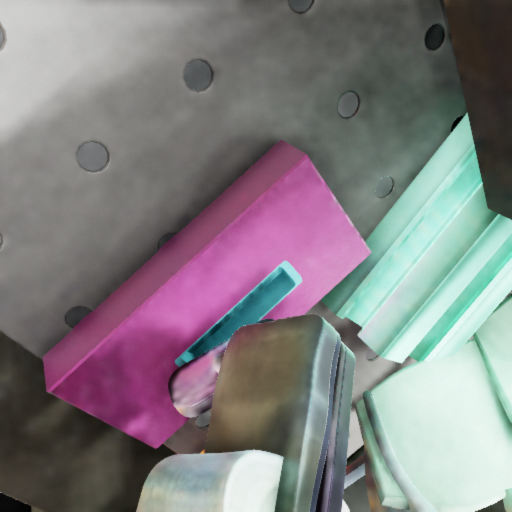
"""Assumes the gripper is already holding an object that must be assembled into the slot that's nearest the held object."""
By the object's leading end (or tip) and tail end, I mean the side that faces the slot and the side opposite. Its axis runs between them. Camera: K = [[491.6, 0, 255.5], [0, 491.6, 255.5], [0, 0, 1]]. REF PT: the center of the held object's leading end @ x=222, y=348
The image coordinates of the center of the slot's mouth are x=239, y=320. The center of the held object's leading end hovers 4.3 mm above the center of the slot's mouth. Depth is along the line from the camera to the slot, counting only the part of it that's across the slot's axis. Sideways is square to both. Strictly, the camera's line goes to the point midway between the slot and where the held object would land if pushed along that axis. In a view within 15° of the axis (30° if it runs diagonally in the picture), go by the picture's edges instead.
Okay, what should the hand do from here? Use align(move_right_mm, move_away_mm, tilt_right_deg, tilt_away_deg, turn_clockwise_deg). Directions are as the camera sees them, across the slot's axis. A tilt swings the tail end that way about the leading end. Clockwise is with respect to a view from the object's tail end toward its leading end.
align(6.6, -0.3, 5, 0, -12)

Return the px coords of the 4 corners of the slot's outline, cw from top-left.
x=180, y=357, x=280, y=265, x=297, y=284, x=200, y=372

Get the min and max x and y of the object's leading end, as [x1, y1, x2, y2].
[167, 313, 275, 383]

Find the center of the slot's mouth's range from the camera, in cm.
11.2 cm

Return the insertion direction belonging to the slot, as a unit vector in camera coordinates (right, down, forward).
[-0.41, -0.45, 0.79]

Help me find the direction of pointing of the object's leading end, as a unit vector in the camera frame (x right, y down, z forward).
[-0.34, -0.49, 0.80]

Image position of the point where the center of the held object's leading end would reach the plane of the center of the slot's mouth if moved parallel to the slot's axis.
x=215, y=337
